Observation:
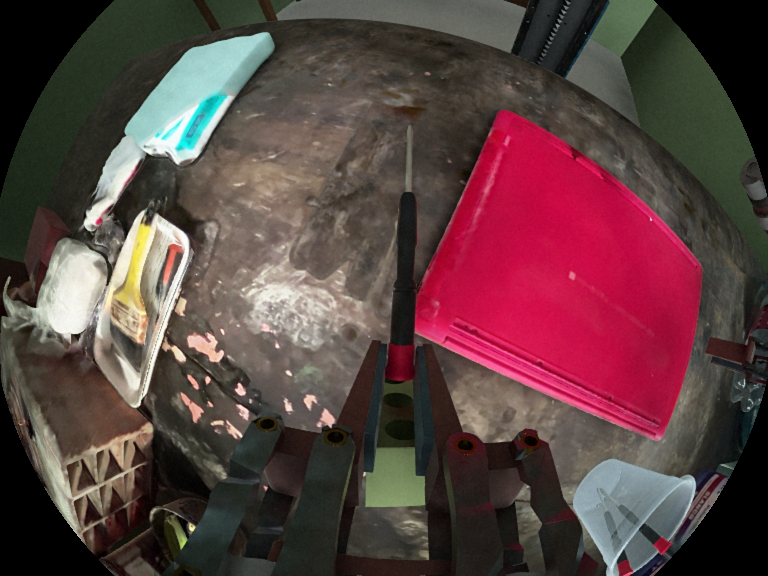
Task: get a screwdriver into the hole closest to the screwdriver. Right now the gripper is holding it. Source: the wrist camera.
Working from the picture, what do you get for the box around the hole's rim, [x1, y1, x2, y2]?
[382, 392, 412, 407]
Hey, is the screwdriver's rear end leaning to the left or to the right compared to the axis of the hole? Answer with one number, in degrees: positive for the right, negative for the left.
-1
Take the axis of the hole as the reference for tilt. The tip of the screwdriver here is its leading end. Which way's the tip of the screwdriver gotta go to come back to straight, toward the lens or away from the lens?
Away
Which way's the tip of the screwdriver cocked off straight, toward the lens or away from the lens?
Toward
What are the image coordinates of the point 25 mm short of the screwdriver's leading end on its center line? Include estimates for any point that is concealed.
(402, 323)
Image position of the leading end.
(399, 376)
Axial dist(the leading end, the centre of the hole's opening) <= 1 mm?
No
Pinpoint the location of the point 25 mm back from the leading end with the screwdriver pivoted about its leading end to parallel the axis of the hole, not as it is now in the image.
(403, 324)
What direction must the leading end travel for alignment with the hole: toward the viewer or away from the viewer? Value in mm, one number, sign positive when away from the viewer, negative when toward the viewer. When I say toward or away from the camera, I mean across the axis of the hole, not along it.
7.7
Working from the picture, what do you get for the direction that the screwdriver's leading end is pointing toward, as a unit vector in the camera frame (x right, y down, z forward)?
[-0.05, 1.00, 0.00]
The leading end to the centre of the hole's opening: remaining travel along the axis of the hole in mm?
17.2 mm
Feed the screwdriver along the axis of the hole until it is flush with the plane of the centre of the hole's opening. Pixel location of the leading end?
(397, 407)
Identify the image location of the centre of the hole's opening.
(397, 399)
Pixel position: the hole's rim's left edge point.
(382, 398)
